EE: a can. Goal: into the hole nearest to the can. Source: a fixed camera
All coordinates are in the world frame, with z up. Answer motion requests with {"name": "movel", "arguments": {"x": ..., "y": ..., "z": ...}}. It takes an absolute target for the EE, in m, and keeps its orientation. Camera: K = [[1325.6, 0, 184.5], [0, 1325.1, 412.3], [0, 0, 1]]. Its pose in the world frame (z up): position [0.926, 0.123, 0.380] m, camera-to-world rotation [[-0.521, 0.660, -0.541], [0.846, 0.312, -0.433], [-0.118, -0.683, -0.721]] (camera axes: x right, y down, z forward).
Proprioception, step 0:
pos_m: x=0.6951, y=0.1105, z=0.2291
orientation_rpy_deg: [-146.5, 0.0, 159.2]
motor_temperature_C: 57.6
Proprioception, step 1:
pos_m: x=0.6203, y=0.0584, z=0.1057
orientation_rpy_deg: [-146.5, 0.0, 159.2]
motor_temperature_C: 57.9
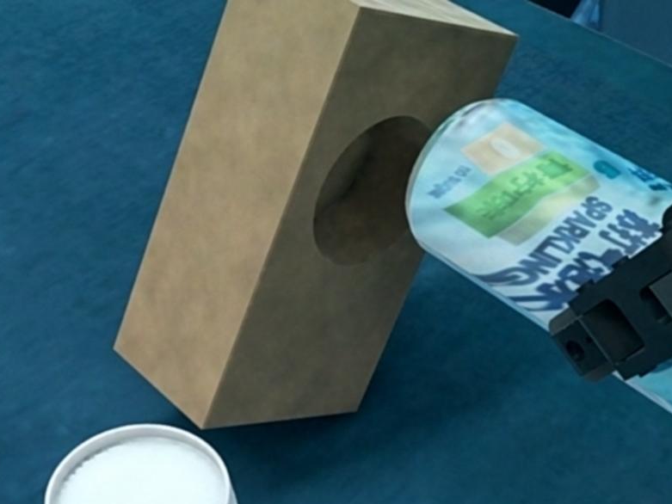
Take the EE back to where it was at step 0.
{"name": "movel", "arguments": {"x": 0.6951, "y": 0.1105, "z": 0.2291}}

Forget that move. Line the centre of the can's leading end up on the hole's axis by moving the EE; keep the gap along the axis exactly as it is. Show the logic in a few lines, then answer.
Now at x=0.6203, y=0.0584, z=0.1057
Move by x=0.0166, y=-0.0067, z=-0.0109
x: 0.6203 + 0.0166 = 0.6369
y: 0.0584 - 0.0067 = 0.0517
z: 0.1057 - 0.0109 = 0.0948
=> {"name": "movel", "arguments": {"x": 0.6369, "y": 0.0517, "z": 0.0948}}
